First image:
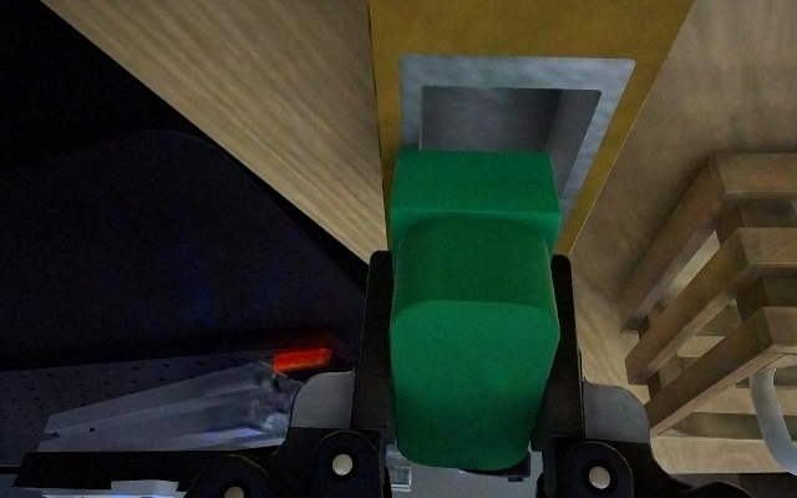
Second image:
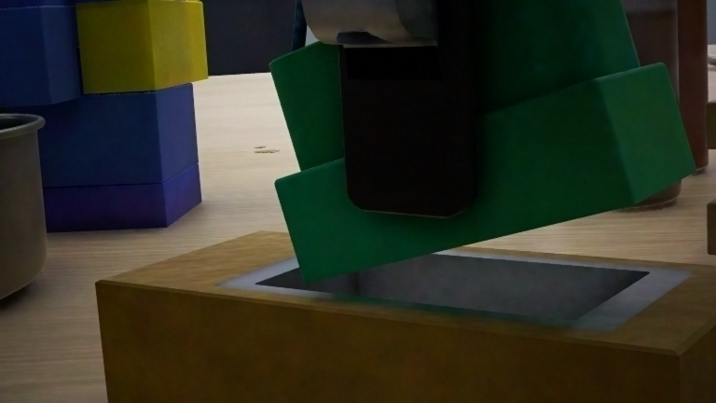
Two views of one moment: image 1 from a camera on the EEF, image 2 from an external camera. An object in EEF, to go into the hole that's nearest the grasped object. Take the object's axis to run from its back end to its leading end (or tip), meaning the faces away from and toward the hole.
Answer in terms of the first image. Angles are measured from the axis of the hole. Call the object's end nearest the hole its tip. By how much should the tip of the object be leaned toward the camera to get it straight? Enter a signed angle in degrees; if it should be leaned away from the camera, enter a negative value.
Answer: 15°
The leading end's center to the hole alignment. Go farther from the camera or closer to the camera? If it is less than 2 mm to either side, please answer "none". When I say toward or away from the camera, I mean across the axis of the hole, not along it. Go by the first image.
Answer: closer
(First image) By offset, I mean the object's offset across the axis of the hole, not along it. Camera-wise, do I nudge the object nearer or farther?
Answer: nearer
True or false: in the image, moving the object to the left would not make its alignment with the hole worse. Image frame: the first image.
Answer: False
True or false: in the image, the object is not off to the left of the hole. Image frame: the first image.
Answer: False
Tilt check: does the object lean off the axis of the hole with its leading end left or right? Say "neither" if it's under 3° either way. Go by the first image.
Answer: neither
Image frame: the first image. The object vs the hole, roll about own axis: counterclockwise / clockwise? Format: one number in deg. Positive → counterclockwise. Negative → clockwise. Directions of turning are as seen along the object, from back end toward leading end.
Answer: 1
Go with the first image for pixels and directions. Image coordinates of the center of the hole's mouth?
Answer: (489, 191)
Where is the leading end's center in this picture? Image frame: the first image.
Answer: (465, 258)
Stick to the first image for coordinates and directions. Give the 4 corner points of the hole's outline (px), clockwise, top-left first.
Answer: (419, 85), (603, 89), (535, 261), (417, 256)
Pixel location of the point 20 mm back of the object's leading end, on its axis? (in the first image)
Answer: (465, 324)
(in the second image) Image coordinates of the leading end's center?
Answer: (494, 228)
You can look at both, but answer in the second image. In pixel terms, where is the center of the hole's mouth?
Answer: (447, 278)
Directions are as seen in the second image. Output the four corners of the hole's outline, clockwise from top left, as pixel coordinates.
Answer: (252, 284), (353, 247), (651, 271), (575, 320)
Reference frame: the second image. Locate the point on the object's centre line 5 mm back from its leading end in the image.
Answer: (486, 200)
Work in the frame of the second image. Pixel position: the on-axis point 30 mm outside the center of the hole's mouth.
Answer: (438, 114)
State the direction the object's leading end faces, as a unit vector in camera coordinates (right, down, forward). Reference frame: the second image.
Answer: [0.29, 0.96, 0.02]
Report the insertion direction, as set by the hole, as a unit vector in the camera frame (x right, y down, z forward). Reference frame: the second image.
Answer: [0.07, 0.98, 0.17]
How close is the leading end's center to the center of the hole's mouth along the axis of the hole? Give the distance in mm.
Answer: 10.9 mm
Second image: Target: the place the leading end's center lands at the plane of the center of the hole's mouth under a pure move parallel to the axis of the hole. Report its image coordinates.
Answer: (497, 290)
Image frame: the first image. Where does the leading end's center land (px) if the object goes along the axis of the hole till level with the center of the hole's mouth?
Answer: (465, 220)
